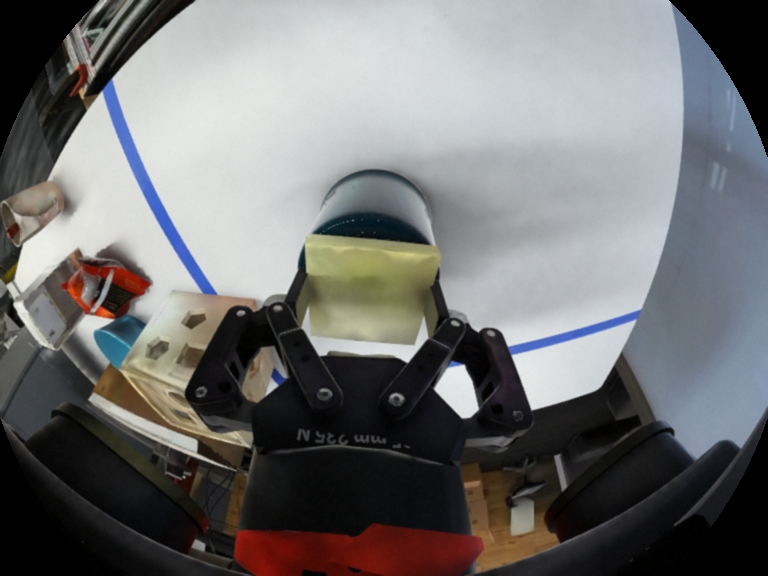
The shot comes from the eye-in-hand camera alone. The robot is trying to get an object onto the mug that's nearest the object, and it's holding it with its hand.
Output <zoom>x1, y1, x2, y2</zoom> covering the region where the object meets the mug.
<zoom>250, 130, 510, 390</zoom>
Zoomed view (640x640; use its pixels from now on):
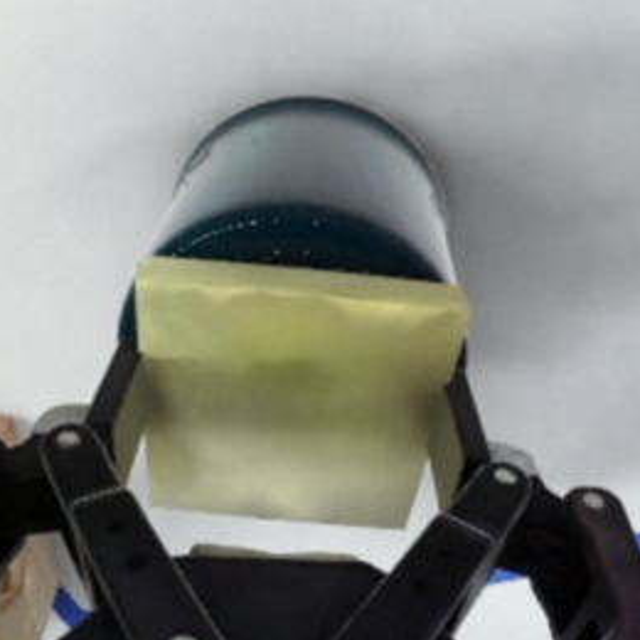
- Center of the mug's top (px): (288, 376)
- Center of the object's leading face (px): (287, 395)
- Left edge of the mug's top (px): (118, 356)
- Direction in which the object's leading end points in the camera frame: [0.02, -0.62, 0.78]
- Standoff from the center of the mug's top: 2.5 mm
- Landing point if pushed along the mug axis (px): (287, 389)

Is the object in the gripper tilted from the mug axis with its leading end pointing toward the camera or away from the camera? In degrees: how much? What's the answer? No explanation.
0°

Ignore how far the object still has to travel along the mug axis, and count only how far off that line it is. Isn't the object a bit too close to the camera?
No

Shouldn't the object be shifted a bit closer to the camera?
Yes
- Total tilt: 0°
